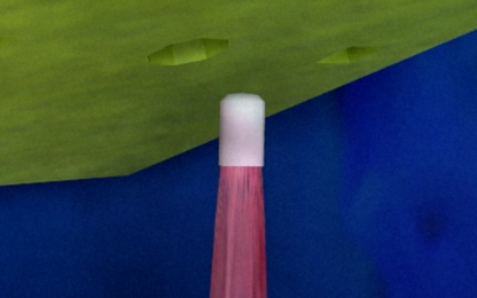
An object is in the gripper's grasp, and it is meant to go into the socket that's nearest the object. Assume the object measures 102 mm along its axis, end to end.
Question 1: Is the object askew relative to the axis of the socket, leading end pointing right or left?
right
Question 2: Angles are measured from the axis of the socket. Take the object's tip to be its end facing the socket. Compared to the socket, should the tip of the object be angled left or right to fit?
Left.
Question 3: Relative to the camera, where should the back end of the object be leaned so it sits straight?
Toward the camera
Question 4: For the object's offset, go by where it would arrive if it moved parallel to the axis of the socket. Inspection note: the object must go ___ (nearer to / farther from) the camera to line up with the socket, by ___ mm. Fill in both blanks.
Nearer to, 2.2 mm
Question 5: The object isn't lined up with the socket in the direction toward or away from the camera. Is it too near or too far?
Too far
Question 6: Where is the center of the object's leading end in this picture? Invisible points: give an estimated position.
[242, 93]
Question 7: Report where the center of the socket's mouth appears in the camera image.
[188, 52]
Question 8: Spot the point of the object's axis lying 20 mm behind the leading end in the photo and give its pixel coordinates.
[238, 268]
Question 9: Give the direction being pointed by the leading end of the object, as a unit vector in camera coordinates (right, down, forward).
[0.02, -1.00, 0.01]
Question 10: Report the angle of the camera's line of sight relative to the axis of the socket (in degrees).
75 deg
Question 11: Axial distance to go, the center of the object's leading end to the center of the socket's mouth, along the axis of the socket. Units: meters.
0.0054 m
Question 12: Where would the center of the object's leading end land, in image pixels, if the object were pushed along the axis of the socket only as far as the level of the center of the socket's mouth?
[233, 48]
